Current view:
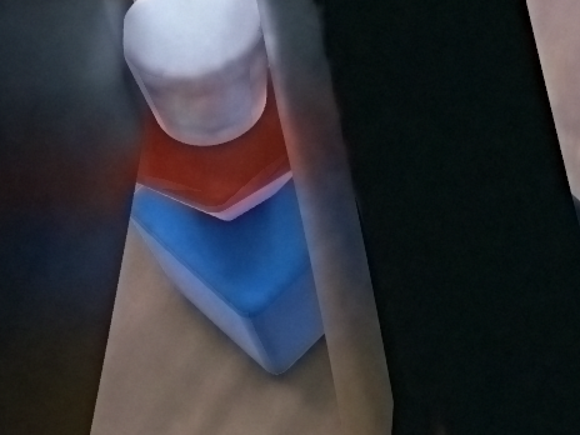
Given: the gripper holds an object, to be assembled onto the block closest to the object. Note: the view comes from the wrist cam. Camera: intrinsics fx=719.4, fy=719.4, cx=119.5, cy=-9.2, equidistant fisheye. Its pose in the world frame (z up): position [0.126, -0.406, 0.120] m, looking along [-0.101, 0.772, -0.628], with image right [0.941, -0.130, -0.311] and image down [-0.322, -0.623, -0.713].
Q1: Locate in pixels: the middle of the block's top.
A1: x=255, y=185
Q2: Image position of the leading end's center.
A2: x=227, y=176
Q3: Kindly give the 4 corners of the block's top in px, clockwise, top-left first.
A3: x=118, y=201, x=258, y=75, x=398, y=163, x=248, y=320
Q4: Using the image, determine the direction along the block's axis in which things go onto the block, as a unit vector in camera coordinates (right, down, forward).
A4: [0.31, 0.71, 0.63]
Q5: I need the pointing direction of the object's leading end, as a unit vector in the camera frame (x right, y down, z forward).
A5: [0.24, 0.73, 0.63]
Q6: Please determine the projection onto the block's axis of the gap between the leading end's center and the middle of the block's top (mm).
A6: 1.2
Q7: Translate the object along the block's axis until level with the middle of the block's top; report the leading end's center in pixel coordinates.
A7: x=229, y=180
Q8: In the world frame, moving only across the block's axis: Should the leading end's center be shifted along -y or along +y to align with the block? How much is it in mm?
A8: 2.2 mm -y
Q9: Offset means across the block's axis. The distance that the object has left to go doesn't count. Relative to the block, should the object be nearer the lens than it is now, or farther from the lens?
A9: Nearer
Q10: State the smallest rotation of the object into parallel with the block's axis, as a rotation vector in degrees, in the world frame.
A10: [0, -4, 0]
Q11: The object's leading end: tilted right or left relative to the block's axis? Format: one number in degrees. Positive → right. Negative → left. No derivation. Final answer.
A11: -4
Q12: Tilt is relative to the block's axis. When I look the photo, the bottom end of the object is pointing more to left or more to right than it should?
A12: left
